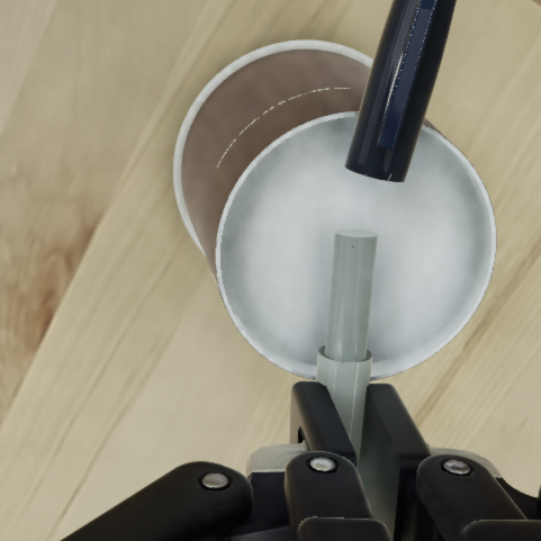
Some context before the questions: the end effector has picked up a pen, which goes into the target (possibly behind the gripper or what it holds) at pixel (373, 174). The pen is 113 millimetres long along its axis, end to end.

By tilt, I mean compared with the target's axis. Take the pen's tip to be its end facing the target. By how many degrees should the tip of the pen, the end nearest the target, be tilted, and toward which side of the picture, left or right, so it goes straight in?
11° to the right
